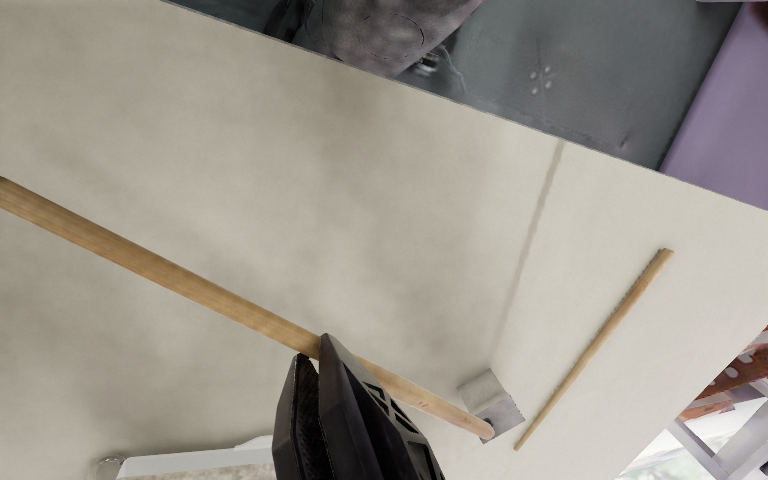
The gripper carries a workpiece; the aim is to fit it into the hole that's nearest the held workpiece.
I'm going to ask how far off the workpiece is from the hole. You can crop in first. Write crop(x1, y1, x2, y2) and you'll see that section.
crop(450, 370, 550, 470)
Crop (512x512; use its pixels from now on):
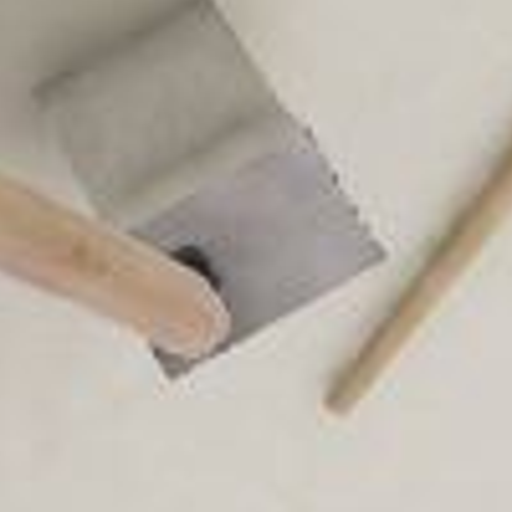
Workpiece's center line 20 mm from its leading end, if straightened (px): (206,351)
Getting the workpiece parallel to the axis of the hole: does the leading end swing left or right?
Left
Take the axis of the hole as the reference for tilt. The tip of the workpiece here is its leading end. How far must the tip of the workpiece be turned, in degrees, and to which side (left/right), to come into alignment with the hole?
21 degrees, left
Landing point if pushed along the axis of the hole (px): (191,293)
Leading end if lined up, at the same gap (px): (191,313)
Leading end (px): (198,318)
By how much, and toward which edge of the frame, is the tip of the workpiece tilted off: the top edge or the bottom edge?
16° toward the bottom edge
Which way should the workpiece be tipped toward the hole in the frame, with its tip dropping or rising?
rising
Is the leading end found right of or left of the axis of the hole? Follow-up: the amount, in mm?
0.7 mm right
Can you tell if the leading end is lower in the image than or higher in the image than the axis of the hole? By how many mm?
0.5 mm lower
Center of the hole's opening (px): (185,288)
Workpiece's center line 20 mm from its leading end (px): (134,287)
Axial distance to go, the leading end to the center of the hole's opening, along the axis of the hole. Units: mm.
Unclear from nearly end-on: about 4 to 33 mm. A side view would settle it.
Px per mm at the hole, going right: 8.2
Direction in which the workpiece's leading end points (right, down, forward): [0.54, 0.52, 0.67]
